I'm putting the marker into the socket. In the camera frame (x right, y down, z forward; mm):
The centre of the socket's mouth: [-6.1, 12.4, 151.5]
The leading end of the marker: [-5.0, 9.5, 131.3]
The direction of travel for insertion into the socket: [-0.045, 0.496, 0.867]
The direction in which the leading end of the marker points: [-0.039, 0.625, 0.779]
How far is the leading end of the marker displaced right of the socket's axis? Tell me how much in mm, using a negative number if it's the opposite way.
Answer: 0
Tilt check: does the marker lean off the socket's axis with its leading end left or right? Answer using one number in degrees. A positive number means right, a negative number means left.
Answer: 0.3
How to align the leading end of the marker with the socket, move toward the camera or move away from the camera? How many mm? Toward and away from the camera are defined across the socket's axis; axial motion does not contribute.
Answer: Away, 8 mm
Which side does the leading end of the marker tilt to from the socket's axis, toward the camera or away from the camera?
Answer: Toward
